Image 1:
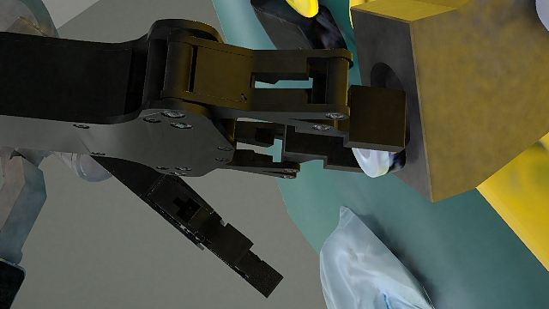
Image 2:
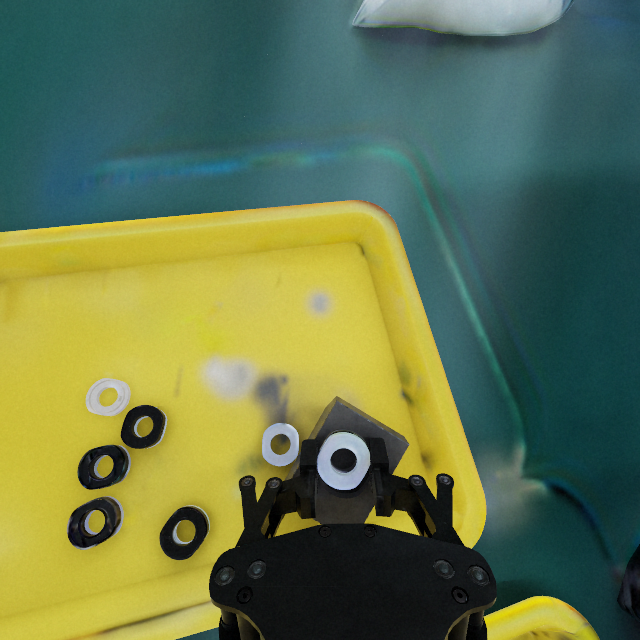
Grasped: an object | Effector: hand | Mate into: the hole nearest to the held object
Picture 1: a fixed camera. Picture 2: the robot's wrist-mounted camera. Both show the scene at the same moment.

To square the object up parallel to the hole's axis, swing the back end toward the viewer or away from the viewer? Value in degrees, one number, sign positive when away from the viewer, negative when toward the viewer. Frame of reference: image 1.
-1
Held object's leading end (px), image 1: (388, 130)
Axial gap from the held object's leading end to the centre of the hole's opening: 4.1 mm
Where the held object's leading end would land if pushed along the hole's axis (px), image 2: (343, 452)
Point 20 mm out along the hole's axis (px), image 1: (335, 121)
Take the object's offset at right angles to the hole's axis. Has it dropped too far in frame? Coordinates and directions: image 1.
Yes
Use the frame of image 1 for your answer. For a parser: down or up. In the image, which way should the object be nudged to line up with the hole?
up
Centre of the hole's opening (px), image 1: (389, 105)
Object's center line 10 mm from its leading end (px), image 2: (343, 462)
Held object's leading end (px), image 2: (343, 455)
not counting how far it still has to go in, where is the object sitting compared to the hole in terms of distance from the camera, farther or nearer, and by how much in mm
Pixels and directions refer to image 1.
nearer, 2.6 mm
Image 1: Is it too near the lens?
Yes
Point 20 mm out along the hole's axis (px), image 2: (346, 484)
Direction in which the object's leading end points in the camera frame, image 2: [0.04, 0.05, 1.00]
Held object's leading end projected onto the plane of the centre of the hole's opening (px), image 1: (399, 127)
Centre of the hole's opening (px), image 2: (345, 468)
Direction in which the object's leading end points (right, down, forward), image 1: [0.94, -0.28, 0.19]
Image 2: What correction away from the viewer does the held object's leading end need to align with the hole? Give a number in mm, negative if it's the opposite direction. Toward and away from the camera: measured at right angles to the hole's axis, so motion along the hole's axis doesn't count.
8.5
